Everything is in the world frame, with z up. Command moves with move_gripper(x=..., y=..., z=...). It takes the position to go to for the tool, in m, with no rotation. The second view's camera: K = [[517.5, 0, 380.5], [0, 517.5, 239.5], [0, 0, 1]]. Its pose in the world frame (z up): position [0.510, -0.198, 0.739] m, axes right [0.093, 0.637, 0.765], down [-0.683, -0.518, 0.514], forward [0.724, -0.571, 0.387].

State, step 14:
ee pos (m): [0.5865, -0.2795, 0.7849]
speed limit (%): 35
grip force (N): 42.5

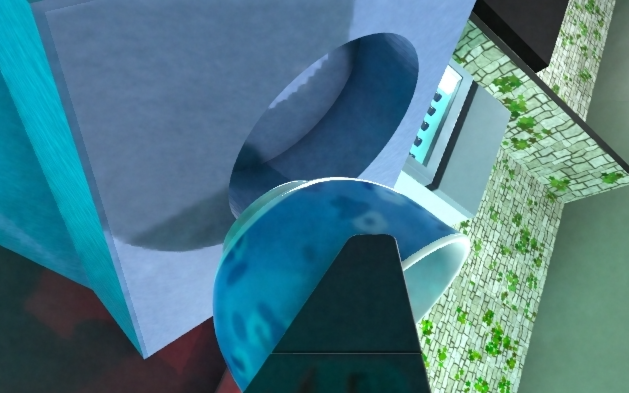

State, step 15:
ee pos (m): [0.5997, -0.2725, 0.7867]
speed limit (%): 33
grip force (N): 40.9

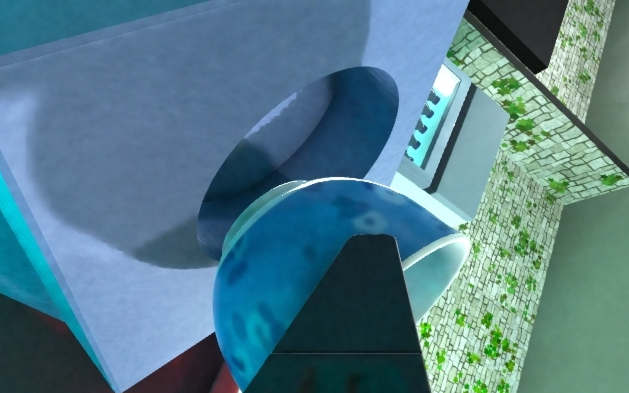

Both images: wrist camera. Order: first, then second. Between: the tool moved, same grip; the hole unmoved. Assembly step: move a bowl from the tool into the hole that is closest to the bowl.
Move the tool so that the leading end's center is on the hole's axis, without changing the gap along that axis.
move_gripper(x=0.6081, y=-0.2543, z=0.7881)
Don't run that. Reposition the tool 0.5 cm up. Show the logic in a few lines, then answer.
Now at [0.5997, -0.2725, 0.7867]
Move by [0.0000, 0.0000, 0.0050]
x: 0.5997 + 0.0000 = 0.5997
y: -0.2725 + 0.0000 = -0.2725
z: 0.7867 + 0.0050 = 0.7917
So: move_gripper(x=0.5997, y=-0.2725, z=0.7917)
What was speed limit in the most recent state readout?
33%
